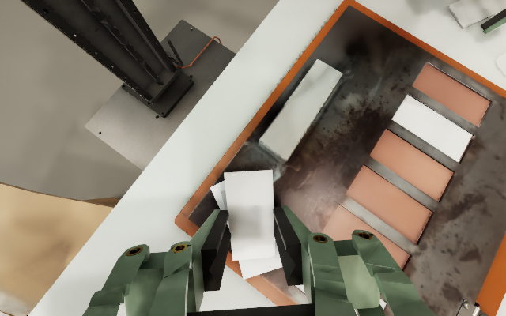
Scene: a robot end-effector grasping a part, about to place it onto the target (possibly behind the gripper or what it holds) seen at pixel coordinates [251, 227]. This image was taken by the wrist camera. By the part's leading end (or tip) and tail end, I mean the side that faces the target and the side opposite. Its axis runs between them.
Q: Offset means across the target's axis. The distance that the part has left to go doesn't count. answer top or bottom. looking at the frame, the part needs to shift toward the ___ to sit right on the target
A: bottom
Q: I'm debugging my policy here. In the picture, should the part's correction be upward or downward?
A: Downward
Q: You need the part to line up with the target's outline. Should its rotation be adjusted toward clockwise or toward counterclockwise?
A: It should be adjusted toward counterclockwise.
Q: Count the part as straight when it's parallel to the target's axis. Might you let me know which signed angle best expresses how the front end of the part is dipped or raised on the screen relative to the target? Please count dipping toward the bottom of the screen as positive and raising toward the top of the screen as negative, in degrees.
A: -21.6°
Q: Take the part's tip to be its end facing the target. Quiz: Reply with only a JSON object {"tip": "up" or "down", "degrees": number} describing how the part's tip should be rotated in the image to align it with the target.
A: {"tip": "down", "degrees": 21.6}
